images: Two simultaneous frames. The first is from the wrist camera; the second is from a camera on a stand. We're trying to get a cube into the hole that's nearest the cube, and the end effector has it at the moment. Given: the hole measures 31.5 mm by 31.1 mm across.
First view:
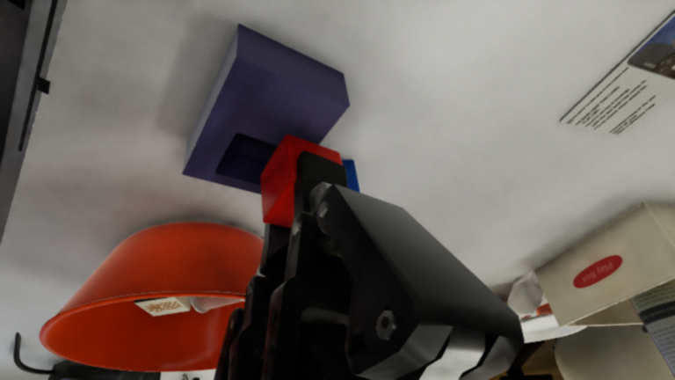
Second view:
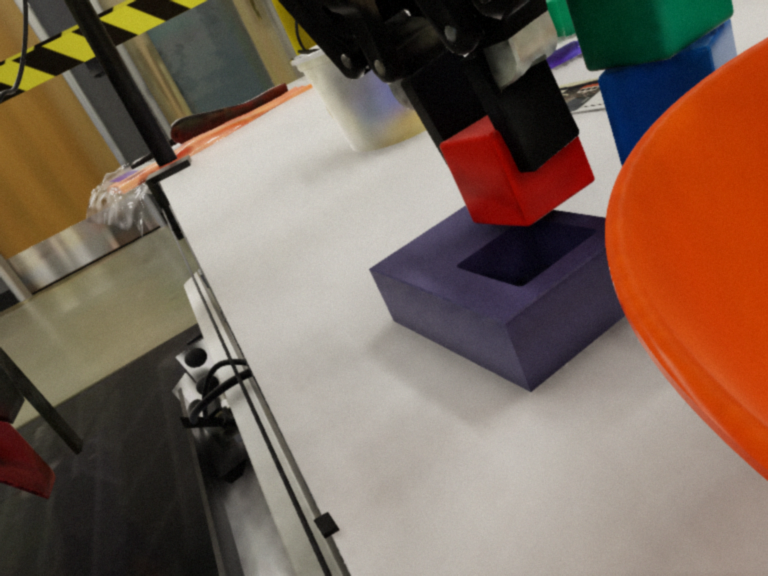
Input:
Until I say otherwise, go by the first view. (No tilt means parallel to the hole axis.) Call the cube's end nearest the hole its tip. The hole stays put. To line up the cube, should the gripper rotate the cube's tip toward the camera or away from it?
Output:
Rotate the tip 6° toward the camera.
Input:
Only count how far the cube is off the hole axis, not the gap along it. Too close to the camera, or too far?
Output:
Too close.
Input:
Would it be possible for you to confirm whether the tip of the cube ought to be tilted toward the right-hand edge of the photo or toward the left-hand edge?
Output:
It ought to be tilted toward the right-hand edge.
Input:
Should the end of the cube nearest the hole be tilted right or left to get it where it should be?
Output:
right
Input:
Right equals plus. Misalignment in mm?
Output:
21.4 mm
